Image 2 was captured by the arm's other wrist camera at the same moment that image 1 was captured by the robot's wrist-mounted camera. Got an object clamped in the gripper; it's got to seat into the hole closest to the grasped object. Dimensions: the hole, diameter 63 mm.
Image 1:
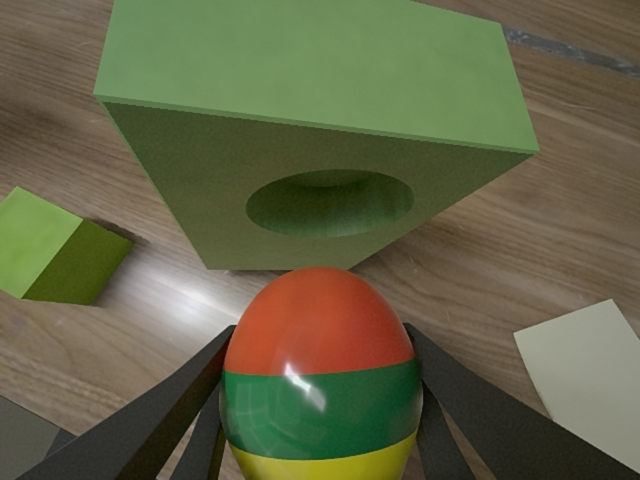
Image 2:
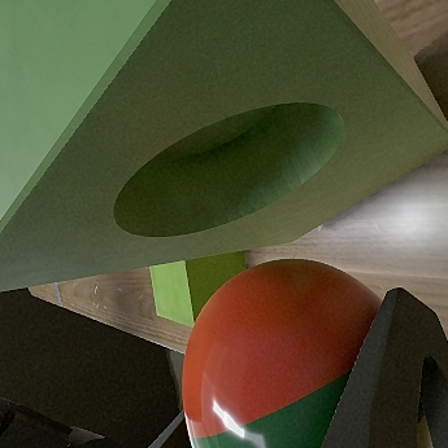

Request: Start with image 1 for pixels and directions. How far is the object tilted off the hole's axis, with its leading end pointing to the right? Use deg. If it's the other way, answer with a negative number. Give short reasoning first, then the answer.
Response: Leading end at (315, 268)
50 mm back along its center line: (323, 432)
If it were straight, that would be at (322, 433)
The difference has a component of 1.0 px to the right
At about 3.34 px/mm, that's 1.0 / 3.34 = 0.3 mm
Its back end leans asin(0.3 / 50) = 0° that way
So: 0
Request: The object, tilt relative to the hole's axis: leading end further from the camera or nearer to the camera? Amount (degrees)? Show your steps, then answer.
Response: Leading end at (315, 268)
50 mm back along its center line: (323, 432)
If it were straight, that would be at (322, 433)
The difference has a component of 0.9 px further from the camera
At about 1.16 px/mm, that's 0.9 / 1.16 = 0.8 mm
Its back end leans asin(0.8 / 50) = 1° that way, so its leading end points nearer to the camera
So: Nearer, 1 degree
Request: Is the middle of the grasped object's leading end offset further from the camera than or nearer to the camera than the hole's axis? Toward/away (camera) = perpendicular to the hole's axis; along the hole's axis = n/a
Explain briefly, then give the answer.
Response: Image 1: leading end at (315, 268), hole at (329, 212)
Image 2: leading end at (248, 270), hole at (237, 183)
Let g be the gap along the axis, d the offset away from image 1's camera, and s the offset to the right in image 1
s ≈ -6.1 mm
In image 1 it looks 18.9 mm out along the axis: 0.92 g + 0.38 d + 0.01 s = 18.9
In image 2 it looks -7.1 mm across the axis (right is positive): 0.75 d + 0.66 s = -7.1
Solving: g = 22.3 mm, d = -4.1 mm
So: Nearer
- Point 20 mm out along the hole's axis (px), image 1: (332, 263)
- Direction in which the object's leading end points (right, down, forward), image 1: [-0.05, -0.96, 0.28]
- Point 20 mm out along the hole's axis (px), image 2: (269, 250)
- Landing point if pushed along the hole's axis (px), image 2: (214, 196)
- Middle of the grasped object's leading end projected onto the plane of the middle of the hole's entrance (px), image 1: (313, 209)
